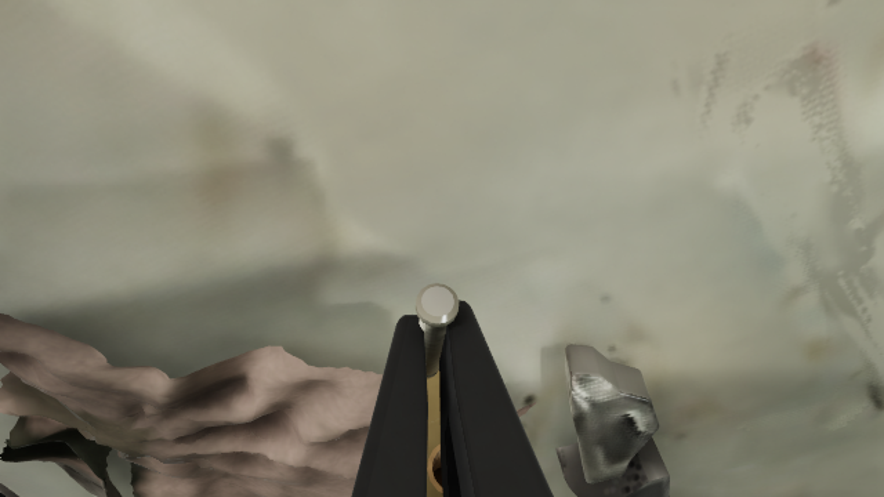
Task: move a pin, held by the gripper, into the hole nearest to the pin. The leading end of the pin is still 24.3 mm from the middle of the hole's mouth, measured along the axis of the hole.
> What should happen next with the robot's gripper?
Tilt the pin's rear end 5.5° away from the viewer, pivoting on its leading end. Shift the pin 9.5 mm to the right and 8.3 mm toward the viewer. Then push it straight in.

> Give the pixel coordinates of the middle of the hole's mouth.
(455, 467)

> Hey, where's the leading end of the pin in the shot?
(426, 368)

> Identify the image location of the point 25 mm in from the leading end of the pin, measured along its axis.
(435, 314)

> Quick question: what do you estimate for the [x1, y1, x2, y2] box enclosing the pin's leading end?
[415, 357, 438, 380]

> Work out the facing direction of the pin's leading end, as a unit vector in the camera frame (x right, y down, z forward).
[-0.07, 0.47, 0.88]

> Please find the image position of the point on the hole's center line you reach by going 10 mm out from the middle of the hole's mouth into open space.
(460, 454)

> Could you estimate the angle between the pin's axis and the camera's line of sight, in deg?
16.8°

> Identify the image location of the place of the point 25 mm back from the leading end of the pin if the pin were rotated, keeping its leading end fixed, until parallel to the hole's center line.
(437, 298)

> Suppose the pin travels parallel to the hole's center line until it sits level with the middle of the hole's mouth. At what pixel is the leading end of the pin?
(419, 414)
